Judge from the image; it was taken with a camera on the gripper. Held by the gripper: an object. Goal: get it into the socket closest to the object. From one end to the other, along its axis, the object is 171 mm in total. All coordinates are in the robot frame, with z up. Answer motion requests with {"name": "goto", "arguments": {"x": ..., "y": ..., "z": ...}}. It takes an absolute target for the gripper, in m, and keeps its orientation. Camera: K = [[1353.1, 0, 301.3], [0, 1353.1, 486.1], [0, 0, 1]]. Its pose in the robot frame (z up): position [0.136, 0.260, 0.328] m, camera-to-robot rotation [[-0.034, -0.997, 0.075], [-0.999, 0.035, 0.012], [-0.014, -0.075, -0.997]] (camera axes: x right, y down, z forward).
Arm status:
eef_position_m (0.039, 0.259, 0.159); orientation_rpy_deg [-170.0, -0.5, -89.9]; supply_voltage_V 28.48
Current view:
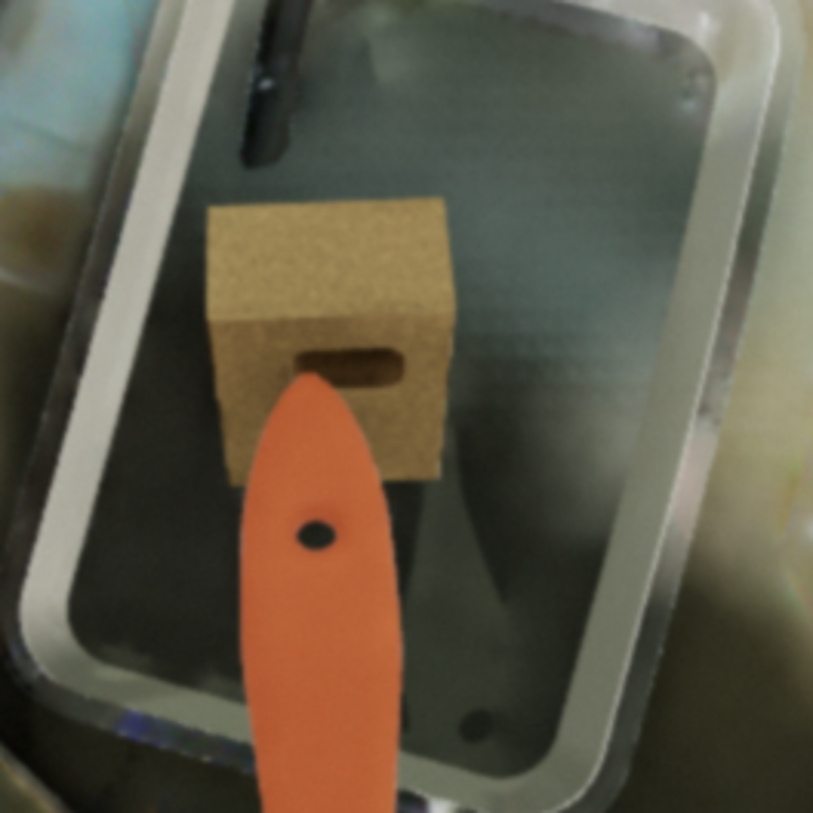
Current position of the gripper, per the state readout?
(0.039, 0.259, 0.159)
